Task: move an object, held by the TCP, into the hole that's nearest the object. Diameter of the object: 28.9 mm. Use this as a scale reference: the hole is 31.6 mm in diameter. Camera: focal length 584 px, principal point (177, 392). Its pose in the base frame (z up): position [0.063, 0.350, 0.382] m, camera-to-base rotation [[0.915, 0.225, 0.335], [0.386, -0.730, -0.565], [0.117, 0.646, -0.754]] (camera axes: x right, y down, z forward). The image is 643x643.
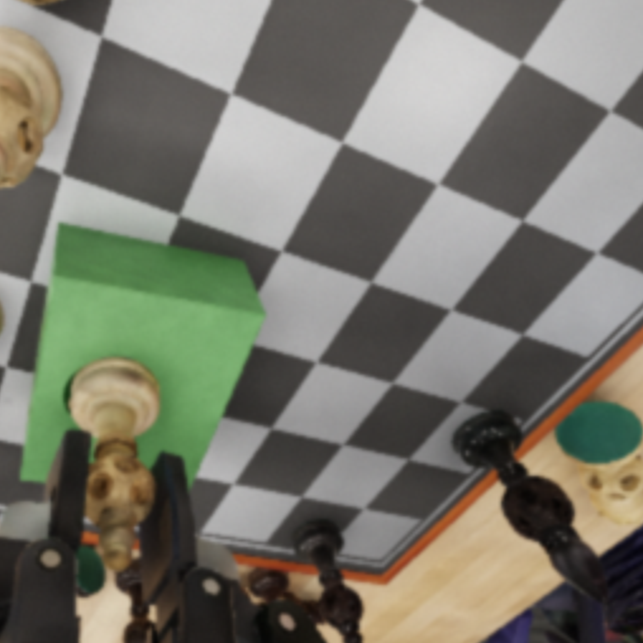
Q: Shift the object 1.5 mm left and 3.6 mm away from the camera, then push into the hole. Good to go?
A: Yes. It's already straight, so go ahead.
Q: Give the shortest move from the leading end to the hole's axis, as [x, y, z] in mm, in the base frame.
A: [-0.1, -3.9, 0.0]
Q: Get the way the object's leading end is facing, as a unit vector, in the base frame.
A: [0.02, 0.00, -1.00]
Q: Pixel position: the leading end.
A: (115, 389)
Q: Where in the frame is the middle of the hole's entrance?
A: (111, 397)
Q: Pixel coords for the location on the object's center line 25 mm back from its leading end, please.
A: (117, 443)
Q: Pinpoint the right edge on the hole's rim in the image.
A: (159, 394)
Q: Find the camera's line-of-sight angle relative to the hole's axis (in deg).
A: 41
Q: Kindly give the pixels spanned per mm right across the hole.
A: 3.0
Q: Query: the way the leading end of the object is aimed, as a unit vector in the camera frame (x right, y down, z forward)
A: [-0.10, -0.64, 0.76]
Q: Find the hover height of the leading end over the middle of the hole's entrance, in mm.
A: 0.3
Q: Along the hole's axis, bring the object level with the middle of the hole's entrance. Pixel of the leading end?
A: (115, 388)
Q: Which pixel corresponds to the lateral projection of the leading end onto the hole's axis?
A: (111, 398)
